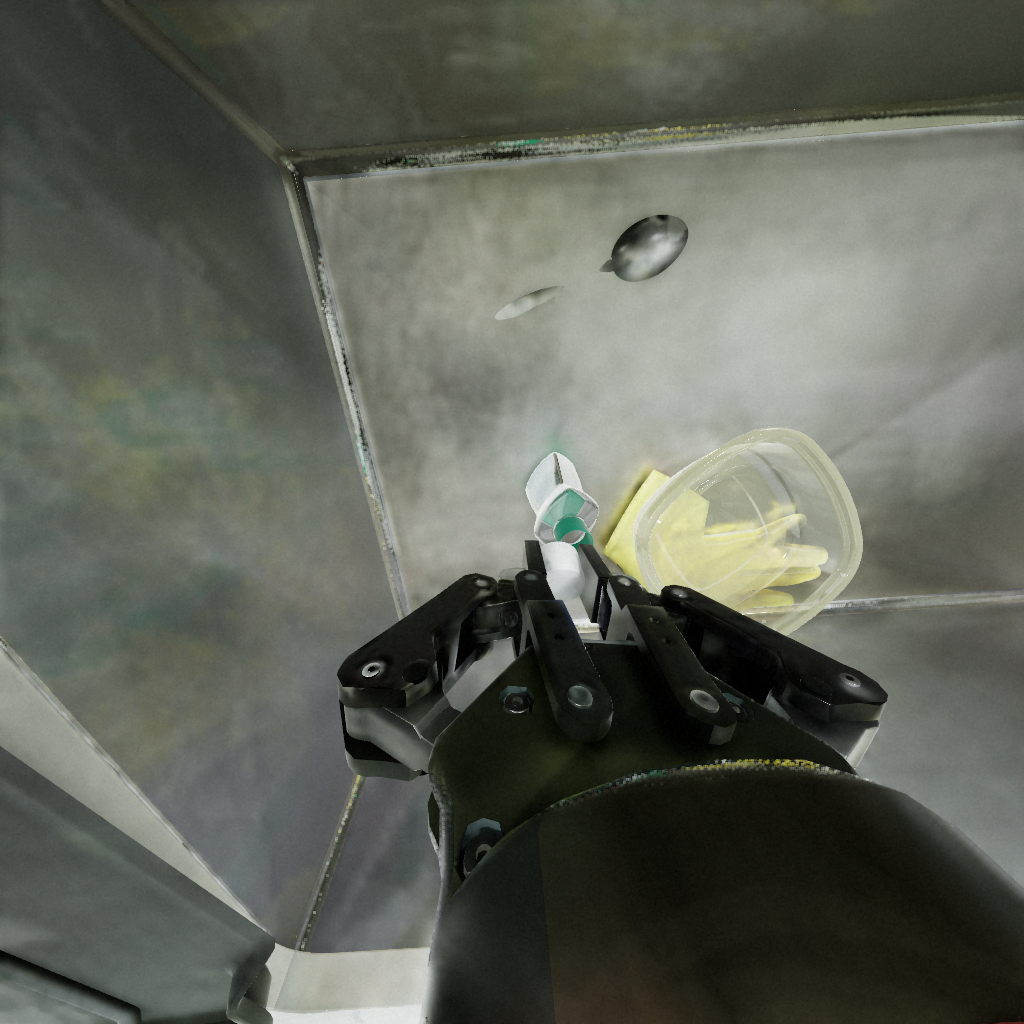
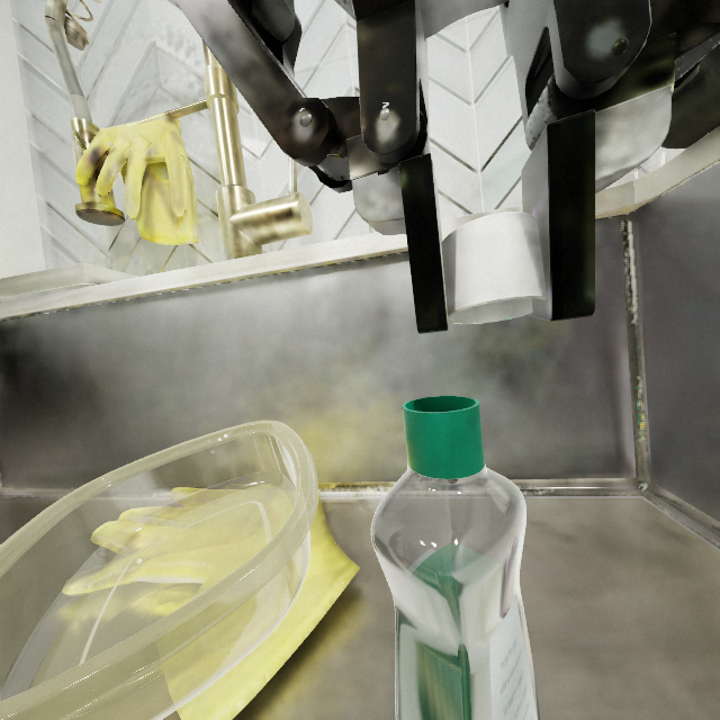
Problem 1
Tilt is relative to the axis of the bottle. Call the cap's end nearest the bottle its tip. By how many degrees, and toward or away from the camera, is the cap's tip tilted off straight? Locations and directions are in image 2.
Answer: 10 degrees, toward the camera.
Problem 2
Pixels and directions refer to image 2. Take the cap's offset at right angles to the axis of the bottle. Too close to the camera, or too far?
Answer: Too close.
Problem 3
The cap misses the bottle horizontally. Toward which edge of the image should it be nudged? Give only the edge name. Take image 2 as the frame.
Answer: left
